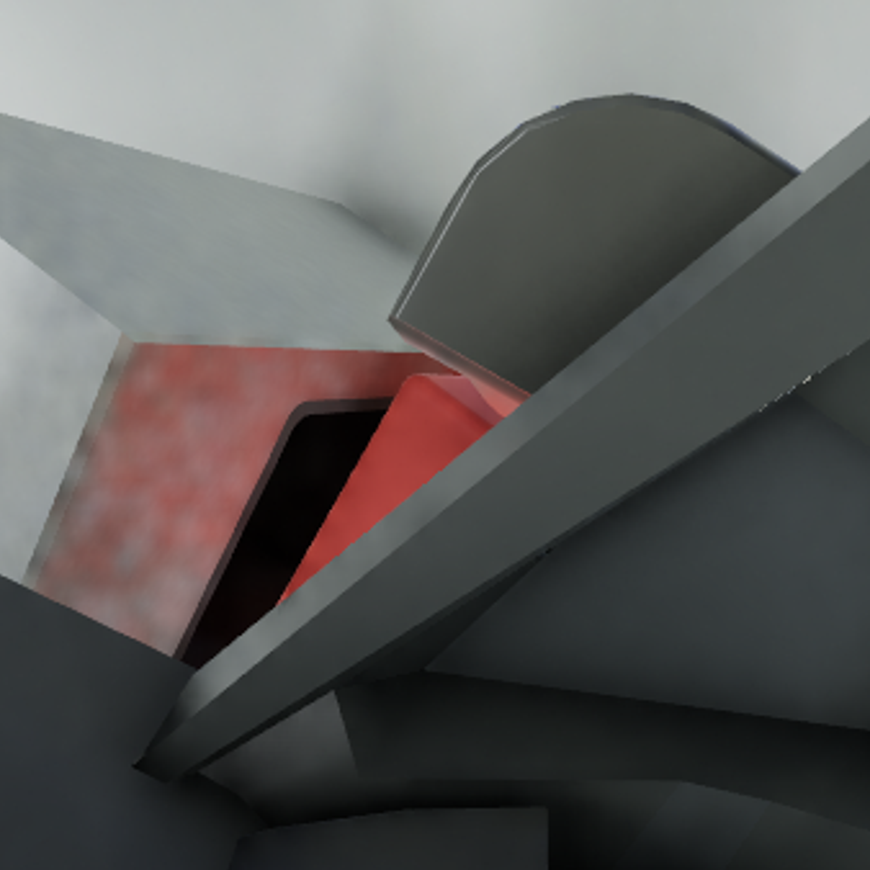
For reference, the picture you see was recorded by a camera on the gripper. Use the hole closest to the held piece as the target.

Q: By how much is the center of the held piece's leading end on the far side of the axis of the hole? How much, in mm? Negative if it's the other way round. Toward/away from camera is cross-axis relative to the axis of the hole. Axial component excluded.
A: 3.8
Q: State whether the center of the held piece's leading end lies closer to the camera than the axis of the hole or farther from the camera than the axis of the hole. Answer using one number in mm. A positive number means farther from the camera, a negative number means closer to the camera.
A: 3.8
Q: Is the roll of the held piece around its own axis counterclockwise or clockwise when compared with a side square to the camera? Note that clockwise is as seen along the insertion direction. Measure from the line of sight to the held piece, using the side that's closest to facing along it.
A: Counterclockwise
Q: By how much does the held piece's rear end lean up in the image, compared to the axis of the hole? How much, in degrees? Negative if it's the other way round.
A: -1
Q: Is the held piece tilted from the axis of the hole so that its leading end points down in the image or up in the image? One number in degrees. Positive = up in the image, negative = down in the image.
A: 1
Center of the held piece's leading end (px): x=407, y=490
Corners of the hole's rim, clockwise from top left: x=299, y=415, x=470, y=404, x=353, y=616, x=165, y=690
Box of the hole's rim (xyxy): [165, 404, 470, 690]
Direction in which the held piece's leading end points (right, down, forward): [-0.78, -0.59, 0.21]
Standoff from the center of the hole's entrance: 2.8 mm
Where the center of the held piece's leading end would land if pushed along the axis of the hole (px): x=390, y=478
